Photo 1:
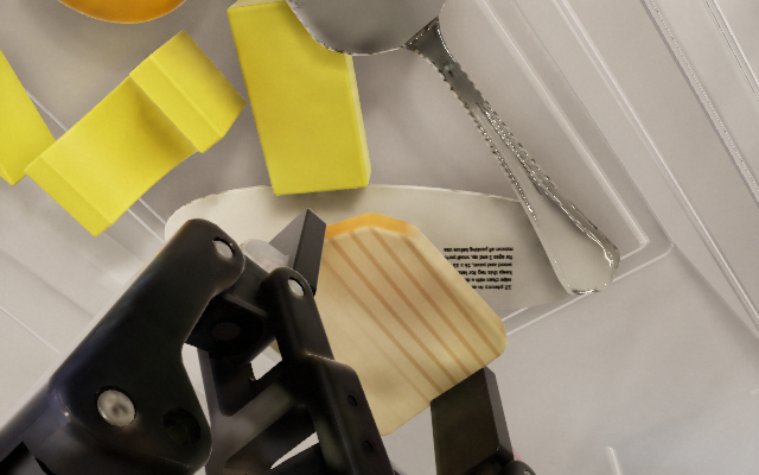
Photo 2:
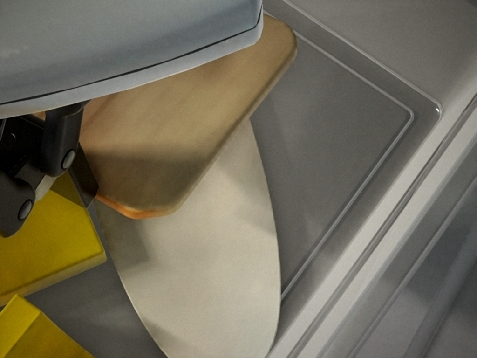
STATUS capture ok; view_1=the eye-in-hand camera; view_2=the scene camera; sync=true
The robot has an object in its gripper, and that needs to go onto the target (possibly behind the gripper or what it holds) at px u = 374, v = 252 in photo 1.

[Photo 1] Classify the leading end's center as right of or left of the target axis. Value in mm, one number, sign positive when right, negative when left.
3.9

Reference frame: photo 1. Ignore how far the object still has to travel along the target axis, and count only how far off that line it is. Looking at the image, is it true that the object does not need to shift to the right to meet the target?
Yes

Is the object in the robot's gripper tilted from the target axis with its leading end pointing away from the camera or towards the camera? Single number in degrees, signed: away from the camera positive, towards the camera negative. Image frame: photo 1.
0

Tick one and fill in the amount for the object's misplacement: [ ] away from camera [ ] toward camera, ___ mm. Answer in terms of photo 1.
Toward camera, 3.4 mm

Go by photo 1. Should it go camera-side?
No.
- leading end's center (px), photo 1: (375, 317)
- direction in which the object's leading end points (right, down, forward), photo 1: [0.07, -0.53, 0.85]
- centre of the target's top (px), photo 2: (166, 141)
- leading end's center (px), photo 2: (148, 86)
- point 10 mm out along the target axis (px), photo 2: (165, 130)
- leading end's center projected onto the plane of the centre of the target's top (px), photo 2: (154, 130)
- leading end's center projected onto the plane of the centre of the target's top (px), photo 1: (386, 246)

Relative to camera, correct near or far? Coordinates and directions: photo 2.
Near

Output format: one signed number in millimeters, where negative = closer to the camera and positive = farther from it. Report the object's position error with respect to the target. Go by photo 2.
3.9

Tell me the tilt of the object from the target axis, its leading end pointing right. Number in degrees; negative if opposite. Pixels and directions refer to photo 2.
0
